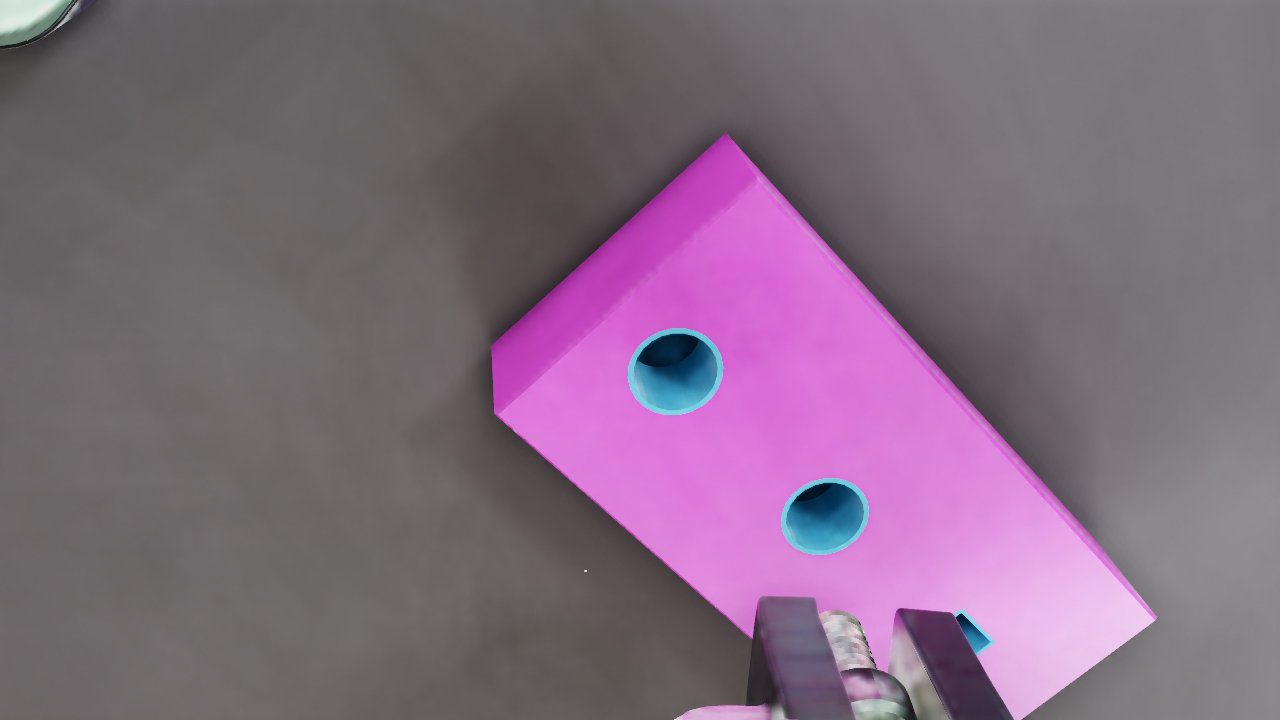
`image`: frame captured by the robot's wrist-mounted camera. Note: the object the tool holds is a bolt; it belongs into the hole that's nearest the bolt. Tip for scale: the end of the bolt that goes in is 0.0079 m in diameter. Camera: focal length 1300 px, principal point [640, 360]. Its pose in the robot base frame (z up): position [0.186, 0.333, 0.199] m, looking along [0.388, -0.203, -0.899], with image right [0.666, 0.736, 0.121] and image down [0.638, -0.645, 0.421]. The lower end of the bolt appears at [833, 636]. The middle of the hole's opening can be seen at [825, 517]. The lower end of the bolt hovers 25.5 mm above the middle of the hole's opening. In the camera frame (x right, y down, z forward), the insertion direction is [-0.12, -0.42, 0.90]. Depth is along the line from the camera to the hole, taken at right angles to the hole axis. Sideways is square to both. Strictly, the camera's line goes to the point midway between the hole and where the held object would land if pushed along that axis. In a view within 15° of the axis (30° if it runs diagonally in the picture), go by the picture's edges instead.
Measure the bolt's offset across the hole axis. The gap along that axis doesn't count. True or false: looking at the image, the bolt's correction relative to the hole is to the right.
True

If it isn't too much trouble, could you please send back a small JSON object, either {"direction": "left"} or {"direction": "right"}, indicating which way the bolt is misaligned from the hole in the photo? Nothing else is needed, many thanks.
{"direction": "left"}

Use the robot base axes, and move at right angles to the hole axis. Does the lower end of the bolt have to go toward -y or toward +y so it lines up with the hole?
+y

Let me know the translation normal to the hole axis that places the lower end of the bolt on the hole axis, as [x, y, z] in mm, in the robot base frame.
[2.1, 5.2, 0.0]

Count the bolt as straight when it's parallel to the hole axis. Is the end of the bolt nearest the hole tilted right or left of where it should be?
right

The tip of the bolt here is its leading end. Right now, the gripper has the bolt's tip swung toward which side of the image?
Right

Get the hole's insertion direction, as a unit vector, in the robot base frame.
[0.00, 0.00, -1.00]

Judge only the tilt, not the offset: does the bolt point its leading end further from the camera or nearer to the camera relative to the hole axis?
Further

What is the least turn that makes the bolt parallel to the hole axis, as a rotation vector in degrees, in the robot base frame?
[-1, 6, 0]

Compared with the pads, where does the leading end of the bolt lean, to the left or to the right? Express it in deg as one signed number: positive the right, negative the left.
-2

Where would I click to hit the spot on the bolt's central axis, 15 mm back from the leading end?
[855, 706]

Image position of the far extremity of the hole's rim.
[838, 546]

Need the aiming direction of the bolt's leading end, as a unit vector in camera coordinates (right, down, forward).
[-0.04, -0.36, 0.93]

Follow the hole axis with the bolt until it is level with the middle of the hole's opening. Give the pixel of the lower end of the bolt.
[789, 530]

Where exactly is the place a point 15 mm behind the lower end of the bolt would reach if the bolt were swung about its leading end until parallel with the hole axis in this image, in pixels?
[864, 713]

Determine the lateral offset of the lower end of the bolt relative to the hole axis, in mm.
6 mm
